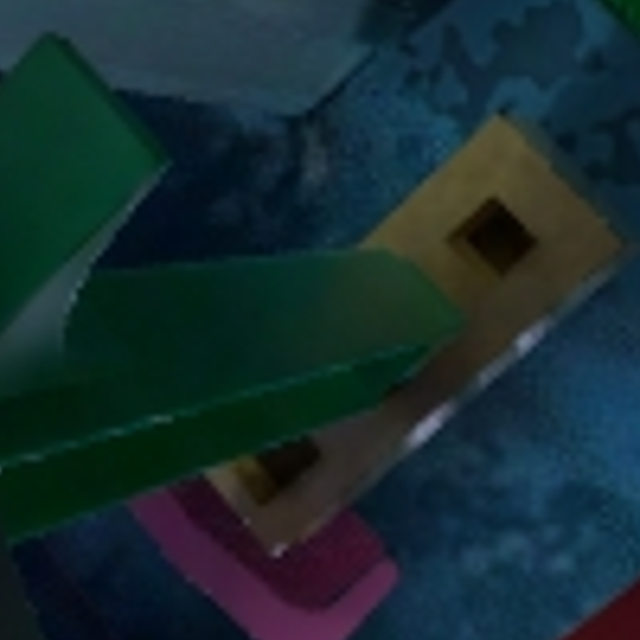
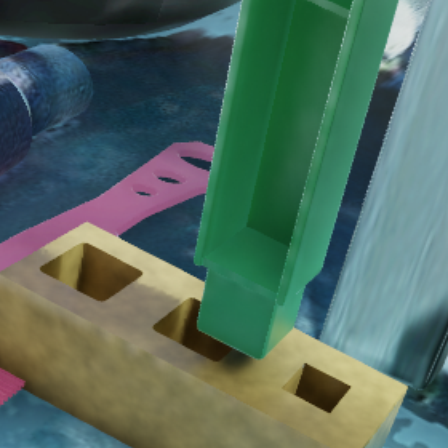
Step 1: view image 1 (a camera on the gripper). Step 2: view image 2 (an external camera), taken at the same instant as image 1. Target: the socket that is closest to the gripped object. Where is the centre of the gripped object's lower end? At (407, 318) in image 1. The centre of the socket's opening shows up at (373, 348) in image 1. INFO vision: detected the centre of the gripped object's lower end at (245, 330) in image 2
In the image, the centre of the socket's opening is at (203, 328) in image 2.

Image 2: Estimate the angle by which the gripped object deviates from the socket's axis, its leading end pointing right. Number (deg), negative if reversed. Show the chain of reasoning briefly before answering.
Leading end at (245, 330)
50 mm back along its center line: (294, 123)
If it were straight, that would be at (298, 124)
The difference has a component of 4.3 px left
At about 5.33 px/mm, that's 4.3 / 5.33 = 0.8 mm
Its rear end leans asin(0.8 / 50) = 1° that way, so its leading end points right
Answer: 1
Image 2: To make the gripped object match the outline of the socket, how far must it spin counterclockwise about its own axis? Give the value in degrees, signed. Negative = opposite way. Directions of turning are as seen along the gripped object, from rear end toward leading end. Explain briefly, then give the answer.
Across its leading end, its midline runs from (212, 314) to (278, 346)
Matched to the socket, that would run from (212, 314) to (278, 346)
So it's rolled about 0°
Answer: 0
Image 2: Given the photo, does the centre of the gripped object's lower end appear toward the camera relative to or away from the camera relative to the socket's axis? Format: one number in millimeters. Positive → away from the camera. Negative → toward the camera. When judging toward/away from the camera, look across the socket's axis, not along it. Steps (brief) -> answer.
Image 2: leading end at (245, 330), socket at (203, 328)
Image 1: leading end at (407, 318), socket at (373, 348)
Let g be the gap along the axis, d the offset away from image 2's camera, and s the offset to the right in image 2
s ≈ 9.1 mm
In image 2 it looks 1.8 mm out along the axis: 0.81 g + 0.59 d - 0.02 s = 1.8
In image 1 it looks -4.1 mm across the axis (down is positive): -0.64 d - 0.77 s = -4.1
Solving: g = 5.8 mm, d = -4.5 mm
Answer: -4.5
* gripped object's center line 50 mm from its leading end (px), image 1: (316, 339)
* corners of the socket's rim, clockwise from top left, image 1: (311, 344), (376, 283), (438, 353), (370, 413)
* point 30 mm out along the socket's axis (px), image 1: (322, 360)
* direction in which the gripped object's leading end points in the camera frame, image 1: [0.48, -0.07, 0.87]
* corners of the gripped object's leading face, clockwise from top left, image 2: (193, 330), (231, 298), (294, 330), (260, 364)
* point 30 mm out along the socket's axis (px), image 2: (228, 216)
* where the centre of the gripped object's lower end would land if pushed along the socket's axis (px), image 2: (240, 350)
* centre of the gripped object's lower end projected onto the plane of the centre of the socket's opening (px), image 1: (416, 316)
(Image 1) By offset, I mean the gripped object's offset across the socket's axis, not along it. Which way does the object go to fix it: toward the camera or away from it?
Away from the camera, 9.3 mm.
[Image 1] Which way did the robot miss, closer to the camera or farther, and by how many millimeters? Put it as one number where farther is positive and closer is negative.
-9.3 mm
